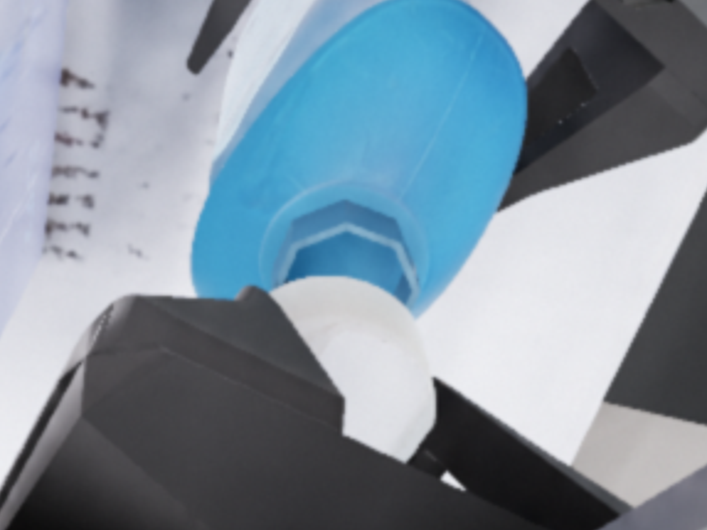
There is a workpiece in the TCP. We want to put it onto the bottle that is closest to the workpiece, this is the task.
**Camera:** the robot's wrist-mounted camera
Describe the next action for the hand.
Shift the workpiece 3.9 mm right and 2.5 mm closer to the camera. Then push it straight on.
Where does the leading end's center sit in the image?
[328, 362]
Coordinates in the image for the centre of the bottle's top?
[346, 292]
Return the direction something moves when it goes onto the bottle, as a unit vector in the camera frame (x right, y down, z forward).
[-0.10, -0.51, 0.85]
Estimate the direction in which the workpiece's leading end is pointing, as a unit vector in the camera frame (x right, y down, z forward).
[-0.09, -0.50, 0.86]
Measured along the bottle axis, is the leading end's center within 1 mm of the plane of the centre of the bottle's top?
No
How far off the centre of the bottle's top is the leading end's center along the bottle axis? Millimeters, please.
19.9 mm
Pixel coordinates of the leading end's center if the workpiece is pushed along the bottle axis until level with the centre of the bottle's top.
[326, 305]
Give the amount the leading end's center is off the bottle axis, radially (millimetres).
4.6 mm
